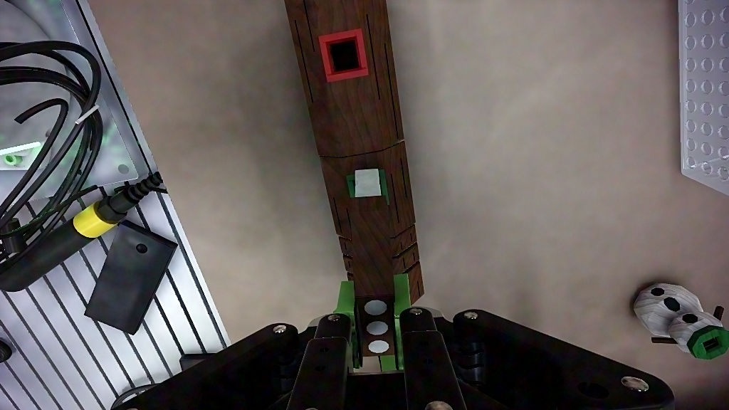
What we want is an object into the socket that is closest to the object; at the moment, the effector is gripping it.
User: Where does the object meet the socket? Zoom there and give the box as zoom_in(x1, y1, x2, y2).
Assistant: zoom_in(310, 130, 410, 230)
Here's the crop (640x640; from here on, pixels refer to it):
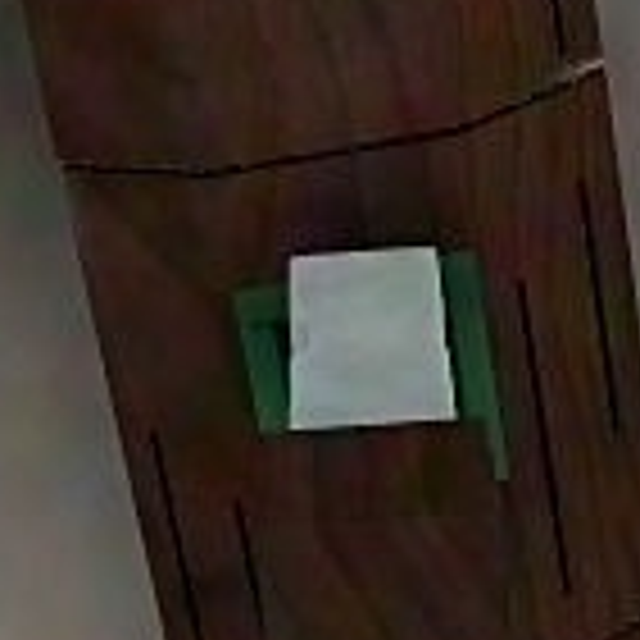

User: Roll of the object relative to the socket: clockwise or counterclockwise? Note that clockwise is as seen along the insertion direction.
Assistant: clockwise

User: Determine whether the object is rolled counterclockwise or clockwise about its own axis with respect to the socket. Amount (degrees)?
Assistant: clockwise, 6°

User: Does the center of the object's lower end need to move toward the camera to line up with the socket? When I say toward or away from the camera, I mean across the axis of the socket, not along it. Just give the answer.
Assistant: no

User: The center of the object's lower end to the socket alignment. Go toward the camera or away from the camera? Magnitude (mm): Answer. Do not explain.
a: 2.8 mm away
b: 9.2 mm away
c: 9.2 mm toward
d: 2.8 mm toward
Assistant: b

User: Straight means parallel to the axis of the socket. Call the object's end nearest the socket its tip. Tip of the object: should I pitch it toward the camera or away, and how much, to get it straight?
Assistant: Away, 13°

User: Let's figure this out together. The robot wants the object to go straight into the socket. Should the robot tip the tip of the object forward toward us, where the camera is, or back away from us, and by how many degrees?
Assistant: Back away from us, 13 degrees.

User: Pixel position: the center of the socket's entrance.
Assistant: (373, 386)

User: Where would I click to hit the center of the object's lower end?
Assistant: (366, 296)

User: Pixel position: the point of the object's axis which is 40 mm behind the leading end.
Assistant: (382, 578)

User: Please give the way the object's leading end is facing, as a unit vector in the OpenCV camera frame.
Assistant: [-0.02, -0.55, 0.83]

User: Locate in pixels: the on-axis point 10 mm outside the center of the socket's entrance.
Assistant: (376, 424)

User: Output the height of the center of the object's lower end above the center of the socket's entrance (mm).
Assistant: 3.8 mm

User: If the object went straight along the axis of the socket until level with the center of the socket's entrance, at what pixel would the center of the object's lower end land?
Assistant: (365, 284)
